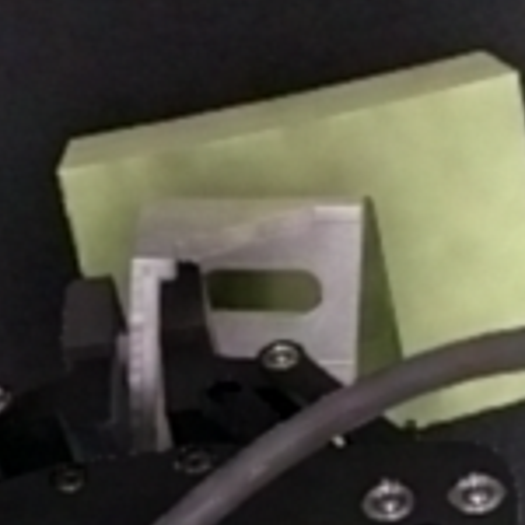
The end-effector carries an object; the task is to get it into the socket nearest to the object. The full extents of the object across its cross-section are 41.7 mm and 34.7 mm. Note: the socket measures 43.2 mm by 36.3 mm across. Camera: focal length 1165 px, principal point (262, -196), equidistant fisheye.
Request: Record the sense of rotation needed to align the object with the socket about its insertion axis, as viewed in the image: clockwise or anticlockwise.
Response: anticlockwise

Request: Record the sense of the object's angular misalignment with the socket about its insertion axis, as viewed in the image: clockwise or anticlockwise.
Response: clockwise

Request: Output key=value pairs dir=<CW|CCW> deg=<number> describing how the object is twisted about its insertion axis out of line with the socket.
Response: dir=CW deg=13

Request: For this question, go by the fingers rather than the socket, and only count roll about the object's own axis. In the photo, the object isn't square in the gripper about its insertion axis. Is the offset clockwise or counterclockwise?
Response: Clockwise

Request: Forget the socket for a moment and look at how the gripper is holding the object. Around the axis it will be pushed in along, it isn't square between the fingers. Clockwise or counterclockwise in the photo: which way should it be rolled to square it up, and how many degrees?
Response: counterclockwise, 12 degrees

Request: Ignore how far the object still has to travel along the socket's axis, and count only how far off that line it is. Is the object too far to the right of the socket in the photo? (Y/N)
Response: N

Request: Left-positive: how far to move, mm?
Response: -4.8 mm

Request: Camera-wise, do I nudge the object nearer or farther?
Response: farther

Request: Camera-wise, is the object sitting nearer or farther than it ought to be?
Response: nearer
